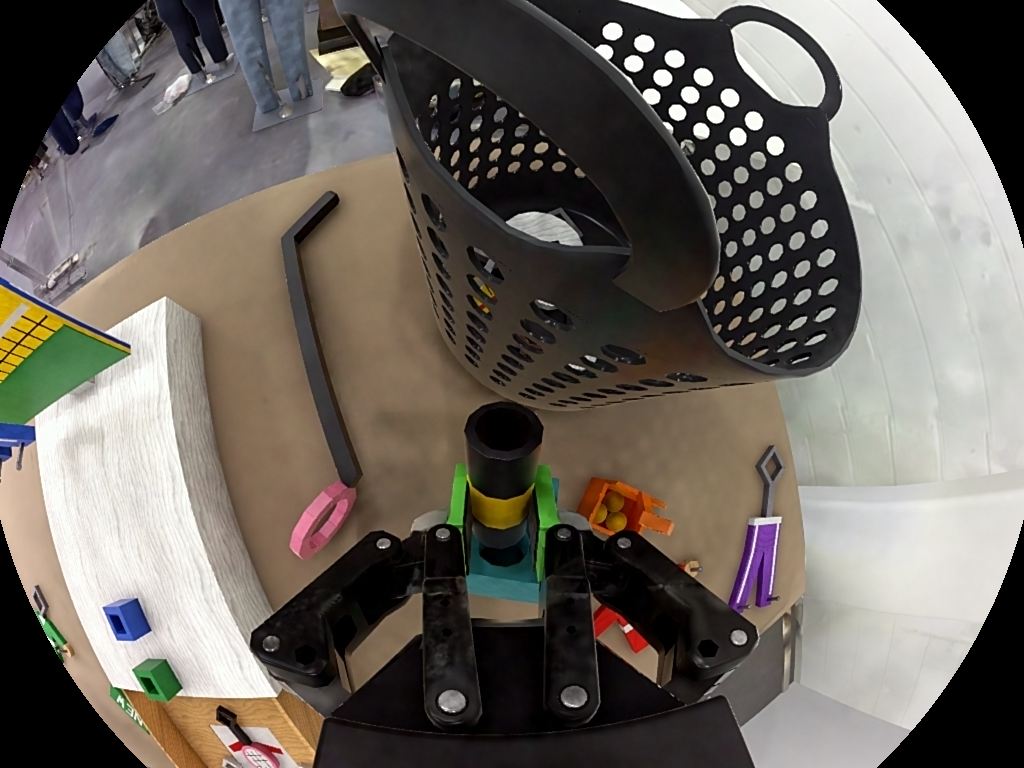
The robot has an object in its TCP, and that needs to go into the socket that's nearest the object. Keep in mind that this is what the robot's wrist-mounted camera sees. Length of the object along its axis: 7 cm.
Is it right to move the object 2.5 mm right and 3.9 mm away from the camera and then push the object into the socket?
Not yet. That move goes the wrong way. Move the object 2.5 mm right and 3.9 mm toward the camera. Then guide it straight in.
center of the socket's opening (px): (502, 542)
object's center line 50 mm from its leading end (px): (502, 464)
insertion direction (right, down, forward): [-0.05, 0.76, 0.65]
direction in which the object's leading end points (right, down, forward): [-0.05, 0.75, 0.66]
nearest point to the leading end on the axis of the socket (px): (503, 531)
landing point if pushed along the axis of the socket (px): (498, 535)
